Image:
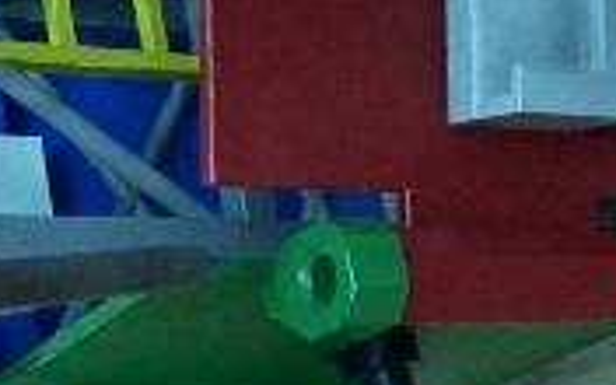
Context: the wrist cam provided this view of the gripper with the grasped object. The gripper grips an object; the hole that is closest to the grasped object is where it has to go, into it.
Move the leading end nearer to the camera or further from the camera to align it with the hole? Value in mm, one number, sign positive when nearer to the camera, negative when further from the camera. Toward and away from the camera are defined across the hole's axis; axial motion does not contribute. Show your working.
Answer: Leading end at (212, 262), hole at (317, 279)
Gap along the axis ≈ 19.8 mm
Pushed straight in, it lands at (330, 262)
Its miss has a component of 13.4 px nearer to the camera
Scale that way ≈ 4.12 px/mm
Offset = 13.4 / 4.12 = 3.3 mm
Answer: -3.3

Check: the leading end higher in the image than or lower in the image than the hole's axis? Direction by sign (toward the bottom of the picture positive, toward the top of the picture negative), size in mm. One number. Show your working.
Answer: Leading end at (212, 262), hole at (317, 279)
Gap along the axis ≈ 19.8 mm
Pushed straight in, it lands at (330, 262)
Its miss has a component of 16.2 px toward the top of the picture
Scale that way ≈ 7.05 px/mm
Offset = 16.2 / 7.05 = 2.3 mm
Answer: -2.3

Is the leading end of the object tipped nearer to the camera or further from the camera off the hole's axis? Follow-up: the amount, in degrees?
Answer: 27° further
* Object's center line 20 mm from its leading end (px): (131, 271)
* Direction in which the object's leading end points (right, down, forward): [0.52, -0.06, 0.85]
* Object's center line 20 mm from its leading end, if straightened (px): (81, 261)
